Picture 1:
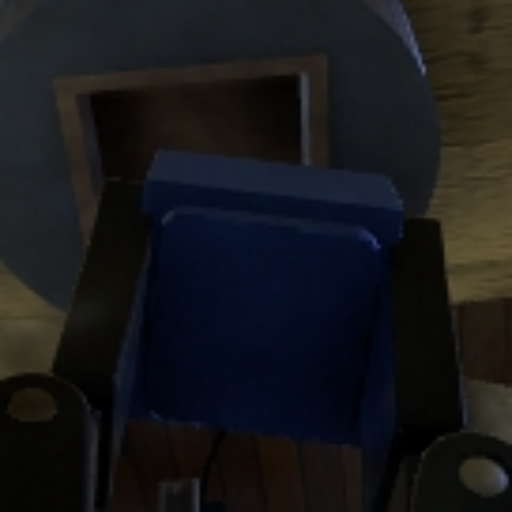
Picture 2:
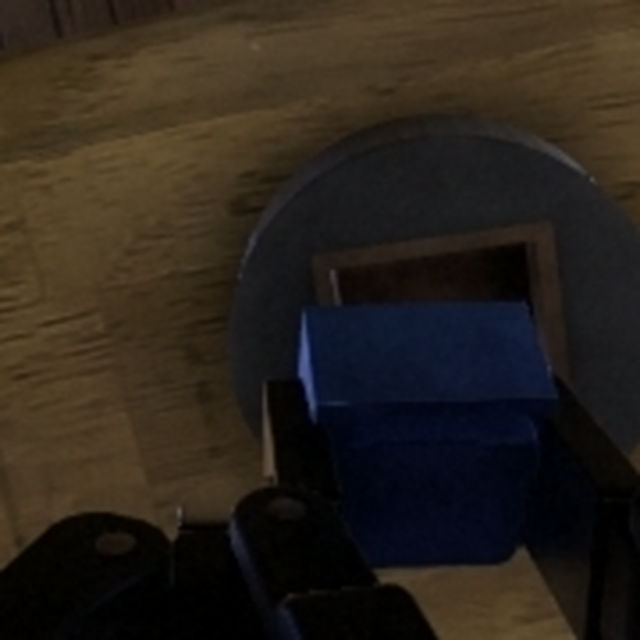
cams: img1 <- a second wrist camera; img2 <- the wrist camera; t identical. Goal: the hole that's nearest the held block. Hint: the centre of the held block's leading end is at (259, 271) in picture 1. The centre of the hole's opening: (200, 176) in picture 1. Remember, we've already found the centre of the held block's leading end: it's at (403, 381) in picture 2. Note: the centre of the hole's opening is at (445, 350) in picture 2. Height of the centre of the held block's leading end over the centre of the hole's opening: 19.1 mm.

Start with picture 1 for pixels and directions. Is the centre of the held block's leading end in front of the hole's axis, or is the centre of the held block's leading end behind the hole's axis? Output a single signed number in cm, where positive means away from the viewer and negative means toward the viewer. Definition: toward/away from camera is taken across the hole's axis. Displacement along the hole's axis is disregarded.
0.3
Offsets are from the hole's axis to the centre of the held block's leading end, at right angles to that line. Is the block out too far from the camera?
Yes
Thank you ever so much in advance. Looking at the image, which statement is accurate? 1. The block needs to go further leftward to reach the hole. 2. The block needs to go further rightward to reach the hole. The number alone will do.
1
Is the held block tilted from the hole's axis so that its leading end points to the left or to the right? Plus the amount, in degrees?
3° right
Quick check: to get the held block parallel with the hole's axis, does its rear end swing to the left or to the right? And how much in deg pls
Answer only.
3° right
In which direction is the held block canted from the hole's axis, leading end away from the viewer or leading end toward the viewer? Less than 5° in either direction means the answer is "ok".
away
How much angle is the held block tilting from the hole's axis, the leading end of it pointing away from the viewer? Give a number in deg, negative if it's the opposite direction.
24
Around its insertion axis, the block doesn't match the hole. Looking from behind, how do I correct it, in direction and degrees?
Counter-clockwise by 11°
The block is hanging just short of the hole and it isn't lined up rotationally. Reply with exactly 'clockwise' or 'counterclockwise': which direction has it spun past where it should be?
clockwise
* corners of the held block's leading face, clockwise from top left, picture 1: (158, 147), (389, 175), (355, 390), (136, 362)
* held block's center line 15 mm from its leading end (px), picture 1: (258, 306)
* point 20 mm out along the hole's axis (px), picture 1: (204, 262)
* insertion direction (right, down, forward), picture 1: [-0.01, -0.62, 0.78]
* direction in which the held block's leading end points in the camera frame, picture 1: [0.07, -0.25, 0.96]
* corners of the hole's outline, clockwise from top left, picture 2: (330, 269), (535, 240), (558, 429), (360, 453)
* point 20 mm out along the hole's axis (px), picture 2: (457, 397)
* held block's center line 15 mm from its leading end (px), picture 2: (420, 458)
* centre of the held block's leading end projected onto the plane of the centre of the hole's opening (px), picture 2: (397, 337)
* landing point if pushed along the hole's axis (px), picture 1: (250, 189)
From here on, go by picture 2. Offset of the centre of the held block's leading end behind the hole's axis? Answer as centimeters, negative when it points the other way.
-0.4
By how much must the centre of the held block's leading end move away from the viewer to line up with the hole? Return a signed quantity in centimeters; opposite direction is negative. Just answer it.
0.4
